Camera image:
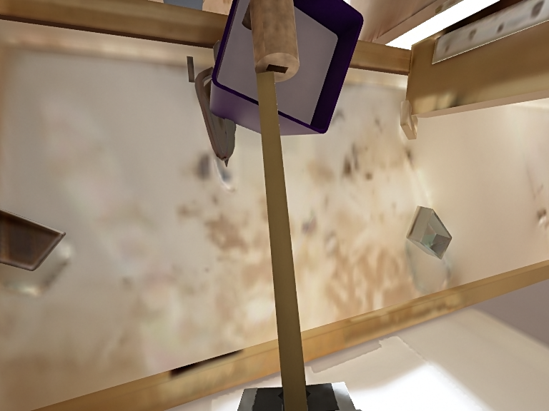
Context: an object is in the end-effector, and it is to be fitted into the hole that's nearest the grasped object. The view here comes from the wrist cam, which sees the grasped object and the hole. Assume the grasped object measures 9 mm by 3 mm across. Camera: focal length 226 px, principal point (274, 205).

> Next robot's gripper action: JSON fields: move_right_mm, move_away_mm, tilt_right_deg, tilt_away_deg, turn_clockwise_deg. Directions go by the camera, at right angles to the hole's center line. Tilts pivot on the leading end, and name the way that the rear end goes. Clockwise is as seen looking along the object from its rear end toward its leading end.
{"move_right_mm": 6.4, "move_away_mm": 0.0, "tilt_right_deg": -1, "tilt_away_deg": 9, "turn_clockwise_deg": 24}
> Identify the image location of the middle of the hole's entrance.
(277, 68)
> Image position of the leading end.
(265, 74)
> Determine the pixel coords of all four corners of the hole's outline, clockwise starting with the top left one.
(268, 64), (288, 67), (285, 73), (265, 70)
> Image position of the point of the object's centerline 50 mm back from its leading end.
(273, 164)
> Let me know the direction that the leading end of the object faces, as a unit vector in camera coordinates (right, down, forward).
[-0.09, -0.97, 0.23]
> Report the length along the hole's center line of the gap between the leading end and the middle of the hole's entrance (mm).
2.4 mm
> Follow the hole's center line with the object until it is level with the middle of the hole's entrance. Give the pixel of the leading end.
(264, 70)
